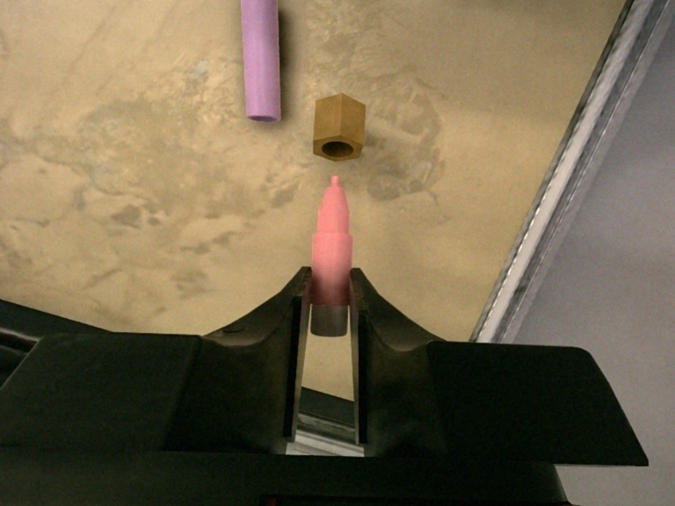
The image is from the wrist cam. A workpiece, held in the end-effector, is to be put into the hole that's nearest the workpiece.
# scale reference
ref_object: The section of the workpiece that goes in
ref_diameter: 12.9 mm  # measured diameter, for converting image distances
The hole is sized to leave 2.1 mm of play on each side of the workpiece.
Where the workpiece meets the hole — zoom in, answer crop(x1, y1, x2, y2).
crop(230, 80, 410, 260)
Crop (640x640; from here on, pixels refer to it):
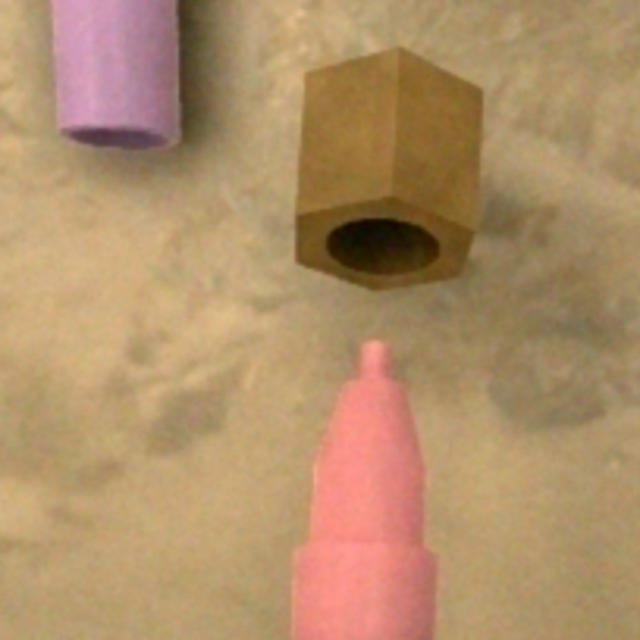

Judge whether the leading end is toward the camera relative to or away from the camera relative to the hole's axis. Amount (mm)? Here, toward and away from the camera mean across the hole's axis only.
toward, 5 mm

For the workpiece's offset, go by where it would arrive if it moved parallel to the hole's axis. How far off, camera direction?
5 mm too close to the camera.

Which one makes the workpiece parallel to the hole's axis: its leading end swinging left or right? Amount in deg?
right, 1 deg

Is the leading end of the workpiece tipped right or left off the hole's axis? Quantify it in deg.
left, 1 deg

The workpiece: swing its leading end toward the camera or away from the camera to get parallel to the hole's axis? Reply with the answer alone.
away

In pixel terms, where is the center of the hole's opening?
[382, 248]

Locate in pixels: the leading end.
[377, 340]

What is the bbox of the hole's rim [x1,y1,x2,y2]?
[324, 218, 440, 275]

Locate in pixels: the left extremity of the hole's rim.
[324, 244]

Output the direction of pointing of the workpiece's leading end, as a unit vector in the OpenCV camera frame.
[0.04, -0.99, 0.11]

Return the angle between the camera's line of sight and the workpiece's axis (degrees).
69 deg

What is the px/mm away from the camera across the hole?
3.3

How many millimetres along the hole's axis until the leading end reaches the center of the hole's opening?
17 mm

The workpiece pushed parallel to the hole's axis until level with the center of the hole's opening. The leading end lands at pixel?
[383, 231]

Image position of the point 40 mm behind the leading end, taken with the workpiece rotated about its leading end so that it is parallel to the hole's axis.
[361, 618]

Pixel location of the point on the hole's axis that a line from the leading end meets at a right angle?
[376, 354]
